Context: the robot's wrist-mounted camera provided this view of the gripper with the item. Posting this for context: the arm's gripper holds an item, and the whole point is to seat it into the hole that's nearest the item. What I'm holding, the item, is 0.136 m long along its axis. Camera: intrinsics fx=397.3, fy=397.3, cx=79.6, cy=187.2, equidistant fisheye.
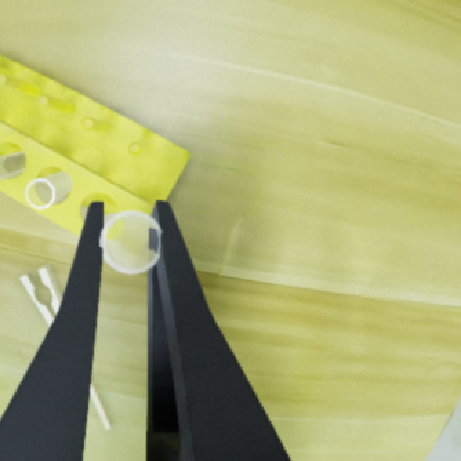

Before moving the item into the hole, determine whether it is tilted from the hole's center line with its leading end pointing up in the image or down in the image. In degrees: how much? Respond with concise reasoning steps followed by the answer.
Leading end at (110, 226)
50 mm back along its center line: (114, 229)
If it were straight, that would be at (95, 250)
The difference has a component of 21.1 px up in the image
At about 2.16 px/mm, that's 21.1 / 2.16 = 9.8 mm
Its back end leans asin(9.8 / 50) = 11° that way, so its leading end points down in the image
Final answer: 11° down
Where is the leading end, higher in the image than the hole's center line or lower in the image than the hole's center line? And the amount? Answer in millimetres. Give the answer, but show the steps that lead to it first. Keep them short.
Leading end at (110, 226), hole at (98, 212)
Gap along the axis ≈ 8.4 mm
Pushed straight in, it lands at (112, 223)
Its miss has a component of 10.3 px down in the image
Scale that way ≈ 1.66 px/mm
Offset = 10.3 / 1.66 = 6.2 mm
Final answer: 6.2 mm lower
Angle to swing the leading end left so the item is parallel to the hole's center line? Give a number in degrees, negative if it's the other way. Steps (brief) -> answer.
Leading end at (110, 226)
50 mm back along its center line: (114, 229)
If it were straight, that would be at (95, 250)
The difference has a component of 18.5 px right
At about 2.22 px/mm, that's 18.5 / 2.22 = 8.3 mm
Its back end leans asin(8.3 / 50) = 10° that way, so its leading end points left
Final answer: -10
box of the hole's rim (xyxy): [79, 192, 118, 231]
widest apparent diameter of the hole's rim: 39 px
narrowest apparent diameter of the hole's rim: 37 px
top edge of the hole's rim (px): (99, 192)
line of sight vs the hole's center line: 14°
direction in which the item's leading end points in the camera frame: [0.04, 0.07, 1.00]
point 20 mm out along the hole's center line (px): (92, 219)
